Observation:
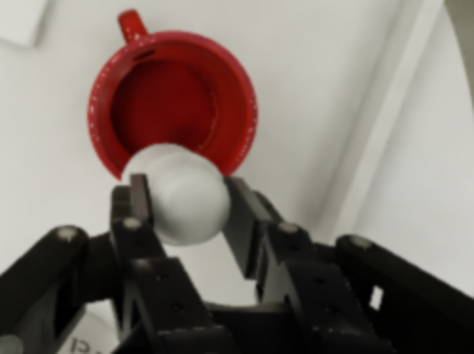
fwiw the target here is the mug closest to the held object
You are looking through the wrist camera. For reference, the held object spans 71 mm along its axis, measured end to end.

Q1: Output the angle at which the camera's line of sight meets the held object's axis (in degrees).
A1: 10°
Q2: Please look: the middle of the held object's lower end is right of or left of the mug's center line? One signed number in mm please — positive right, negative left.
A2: -4.9
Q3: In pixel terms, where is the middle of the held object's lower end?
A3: (165, 188)
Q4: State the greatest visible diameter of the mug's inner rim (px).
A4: 154 px
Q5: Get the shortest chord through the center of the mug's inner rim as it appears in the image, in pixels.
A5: 151 px
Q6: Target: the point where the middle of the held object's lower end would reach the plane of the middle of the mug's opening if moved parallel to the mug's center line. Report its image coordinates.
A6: (163, 182)
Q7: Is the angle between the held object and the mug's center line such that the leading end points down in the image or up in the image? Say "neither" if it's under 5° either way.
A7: down
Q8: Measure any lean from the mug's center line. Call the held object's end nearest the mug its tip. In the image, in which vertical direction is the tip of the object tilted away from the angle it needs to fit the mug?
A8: Down
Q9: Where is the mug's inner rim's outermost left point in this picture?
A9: (96, 116)
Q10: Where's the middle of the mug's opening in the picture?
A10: (172, 116)
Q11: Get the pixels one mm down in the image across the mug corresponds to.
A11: 1.9
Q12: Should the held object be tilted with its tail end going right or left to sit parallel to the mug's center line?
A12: left
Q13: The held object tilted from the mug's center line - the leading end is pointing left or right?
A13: left
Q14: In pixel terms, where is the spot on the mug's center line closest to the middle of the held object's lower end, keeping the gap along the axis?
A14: (175, 117)
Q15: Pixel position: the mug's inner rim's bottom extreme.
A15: (172, 192)
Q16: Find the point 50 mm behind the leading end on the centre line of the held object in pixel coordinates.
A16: (183, 199)
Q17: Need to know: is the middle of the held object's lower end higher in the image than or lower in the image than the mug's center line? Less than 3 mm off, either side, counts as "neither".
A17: lower
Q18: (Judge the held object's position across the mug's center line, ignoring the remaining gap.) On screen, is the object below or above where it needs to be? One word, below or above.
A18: below
